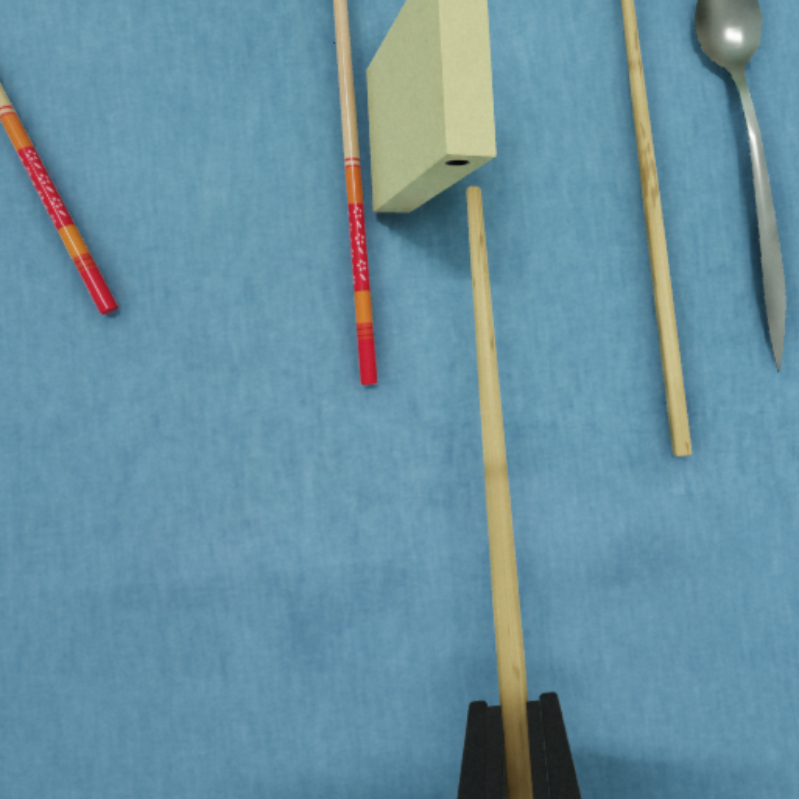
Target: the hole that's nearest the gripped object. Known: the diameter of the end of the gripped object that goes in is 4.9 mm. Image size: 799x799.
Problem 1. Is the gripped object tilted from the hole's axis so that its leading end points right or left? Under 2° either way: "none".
none
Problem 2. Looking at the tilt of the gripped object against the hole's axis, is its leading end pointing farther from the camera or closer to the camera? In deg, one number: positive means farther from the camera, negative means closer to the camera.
+10
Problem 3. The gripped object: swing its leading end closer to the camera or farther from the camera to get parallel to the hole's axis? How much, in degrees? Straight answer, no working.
Closer, 10°
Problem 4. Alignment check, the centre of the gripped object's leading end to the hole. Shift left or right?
Left
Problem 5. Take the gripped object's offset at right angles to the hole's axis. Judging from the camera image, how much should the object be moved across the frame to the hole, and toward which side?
4.0 mm toward the left
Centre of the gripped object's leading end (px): (473,187)
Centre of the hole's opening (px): (457,162)
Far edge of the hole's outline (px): (457,165)
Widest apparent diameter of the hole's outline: 21 px
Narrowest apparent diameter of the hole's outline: 5 px
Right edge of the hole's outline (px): (468,162)
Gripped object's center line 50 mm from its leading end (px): (487,369)
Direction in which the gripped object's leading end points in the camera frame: [-0.09, -0.97, 0.23]
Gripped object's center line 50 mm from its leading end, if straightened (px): (483,370)
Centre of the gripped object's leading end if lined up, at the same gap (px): (458,188)
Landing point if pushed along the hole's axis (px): (471,162)
